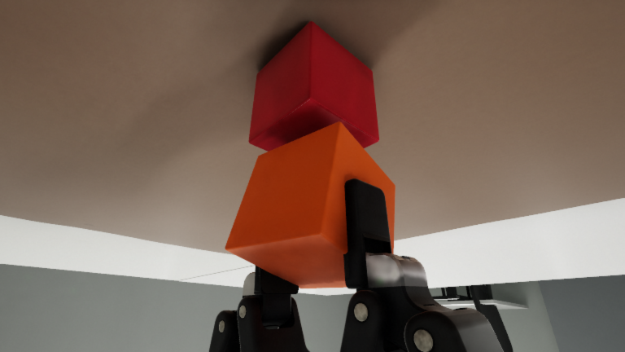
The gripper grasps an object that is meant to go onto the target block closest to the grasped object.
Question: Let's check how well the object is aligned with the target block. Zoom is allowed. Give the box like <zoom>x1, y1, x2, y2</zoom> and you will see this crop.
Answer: <zoom>170, 60, 430, 320</zoom>
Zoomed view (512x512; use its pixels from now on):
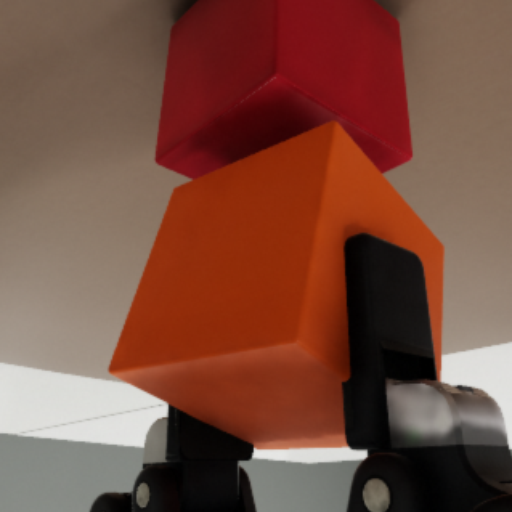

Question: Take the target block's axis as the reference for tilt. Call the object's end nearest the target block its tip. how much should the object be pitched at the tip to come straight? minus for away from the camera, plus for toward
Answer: +9°

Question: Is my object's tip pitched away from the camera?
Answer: Yes.

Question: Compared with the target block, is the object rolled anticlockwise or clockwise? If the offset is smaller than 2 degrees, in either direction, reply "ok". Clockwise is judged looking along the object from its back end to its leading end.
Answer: Clockwise

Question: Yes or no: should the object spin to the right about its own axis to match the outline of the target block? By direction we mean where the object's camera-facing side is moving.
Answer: No

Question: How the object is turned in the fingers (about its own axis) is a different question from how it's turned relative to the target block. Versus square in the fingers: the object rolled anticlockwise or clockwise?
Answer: Clockwise

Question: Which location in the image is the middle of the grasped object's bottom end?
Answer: (309, 216)

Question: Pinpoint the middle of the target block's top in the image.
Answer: (282, 162)

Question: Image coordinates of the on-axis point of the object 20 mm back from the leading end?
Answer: (296, 285)

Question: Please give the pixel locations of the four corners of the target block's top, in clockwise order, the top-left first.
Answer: (151, 164), (275, 73), (416, 160), (287, 222)

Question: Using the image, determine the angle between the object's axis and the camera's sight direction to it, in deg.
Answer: 54

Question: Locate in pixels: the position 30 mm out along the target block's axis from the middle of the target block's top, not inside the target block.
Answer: (281, 270)

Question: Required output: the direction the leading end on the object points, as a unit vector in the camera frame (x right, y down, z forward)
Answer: [0.18, -0.80, 0.57]

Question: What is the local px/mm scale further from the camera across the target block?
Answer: 2.1

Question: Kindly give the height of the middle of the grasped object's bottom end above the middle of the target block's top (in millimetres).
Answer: 15.0

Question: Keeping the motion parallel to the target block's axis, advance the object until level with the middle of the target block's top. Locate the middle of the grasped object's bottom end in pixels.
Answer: (308, 164)
